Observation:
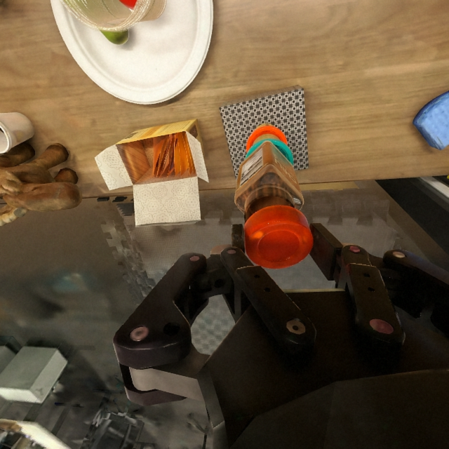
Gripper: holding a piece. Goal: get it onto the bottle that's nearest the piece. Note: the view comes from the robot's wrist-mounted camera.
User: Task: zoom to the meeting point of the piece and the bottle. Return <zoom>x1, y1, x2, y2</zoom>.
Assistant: <zoom>230, 180, 330, 280</zoom>
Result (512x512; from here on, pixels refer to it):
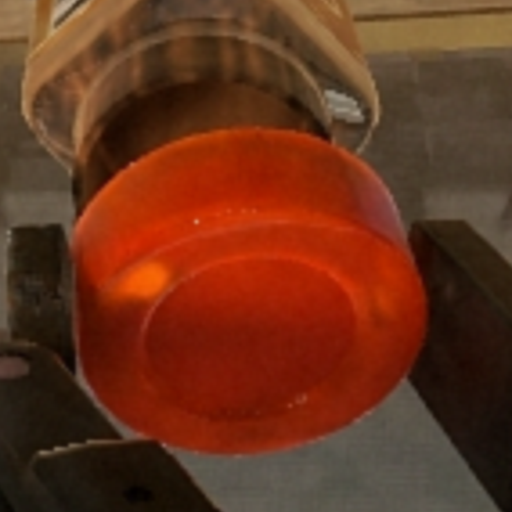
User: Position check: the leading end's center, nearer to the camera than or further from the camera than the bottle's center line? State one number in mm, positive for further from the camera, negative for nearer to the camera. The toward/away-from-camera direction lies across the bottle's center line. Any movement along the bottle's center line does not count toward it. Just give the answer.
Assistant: 4.2
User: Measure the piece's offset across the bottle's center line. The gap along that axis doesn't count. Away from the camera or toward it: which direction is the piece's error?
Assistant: Away from the camera.
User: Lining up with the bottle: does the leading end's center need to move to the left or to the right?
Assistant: left
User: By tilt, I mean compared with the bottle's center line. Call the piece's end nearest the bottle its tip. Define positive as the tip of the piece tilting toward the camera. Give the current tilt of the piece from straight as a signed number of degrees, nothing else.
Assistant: 7
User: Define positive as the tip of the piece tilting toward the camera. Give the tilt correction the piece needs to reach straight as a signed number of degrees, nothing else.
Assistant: -7
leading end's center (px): (232,262)
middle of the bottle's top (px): (203,190)
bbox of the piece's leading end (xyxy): [66, 126, 400, 378]
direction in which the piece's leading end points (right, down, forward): [0.00, -0.64, 0.77]
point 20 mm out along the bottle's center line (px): (209,272)
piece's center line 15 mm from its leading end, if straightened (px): (239,331)
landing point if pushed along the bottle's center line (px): (226,213)
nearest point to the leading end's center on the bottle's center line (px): (207,238)
